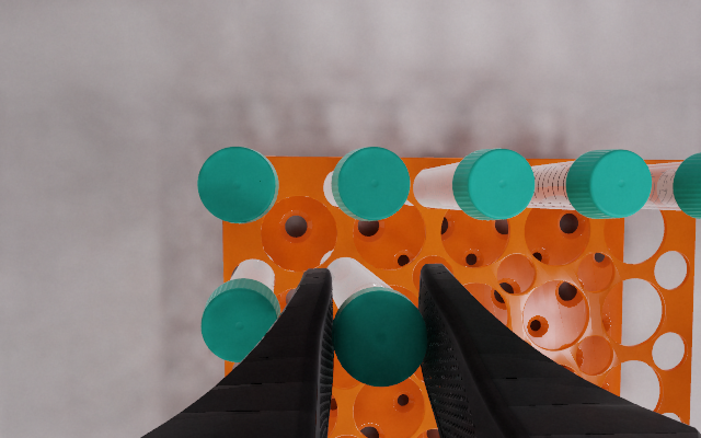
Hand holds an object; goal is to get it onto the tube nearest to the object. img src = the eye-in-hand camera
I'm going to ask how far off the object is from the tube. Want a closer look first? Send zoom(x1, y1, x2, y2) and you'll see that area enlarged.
zoom(300, 250, 470, 420)
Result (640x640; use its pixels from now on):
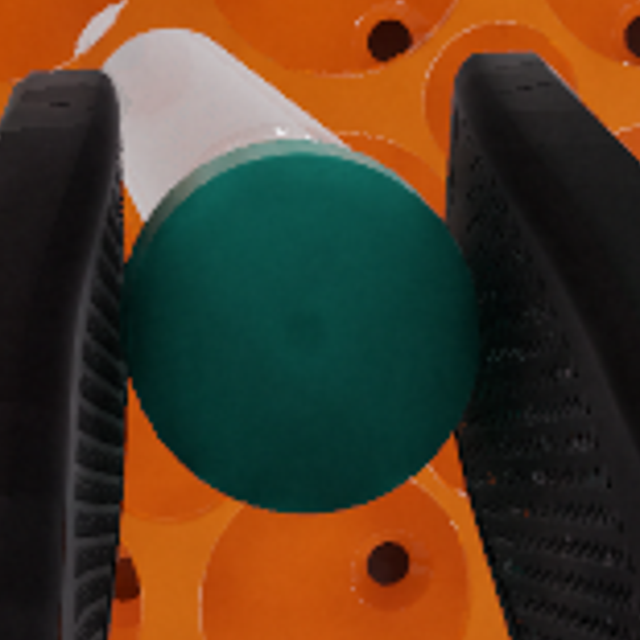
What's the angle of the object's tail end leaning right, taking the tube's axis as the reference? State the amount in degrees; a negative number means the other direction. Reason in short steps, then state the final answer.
Leading end at (293, 313)
10 mm back along its center line: (303, 330)
If it were straight, that would be at (327, 363)
The difference has a component of 23.6 px left
At about 17.57 px/mm, that's 23.6 / 17.57 = 1.3 mm
Its tail end leans asin(1.3 / 10) = 7° that way, so its leading end points right
Final answer: -7
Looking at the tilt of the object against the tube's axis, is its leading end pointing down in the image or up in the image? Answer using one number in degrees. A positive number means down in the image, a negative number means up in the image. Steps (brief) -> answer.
Leading end at (293, 313)
10 mm back along its center line: (303, 330)
If it were straight, that would be at (327, 363)
The difference has a component of 32.5 px up in the image
At about 17.55 px/mm, that's 32.5 / 17.55 = 1.9 mm
Its tail end leans asin(1.9 / 10) = 11° that way, so its leading end points down in the image
Final answer: +11
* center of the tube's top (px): (278, 235)
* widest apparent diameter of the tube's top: 228 px
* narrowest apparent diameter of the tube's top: 219 px
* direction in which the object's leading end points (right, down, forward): [0.00, 0.14, 0.99]
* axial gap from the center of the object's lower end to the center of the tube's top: 20.2 mm
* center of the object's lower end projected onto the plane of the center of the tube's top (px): (239, 236)
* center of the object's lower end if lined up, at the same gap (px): (338, 312)
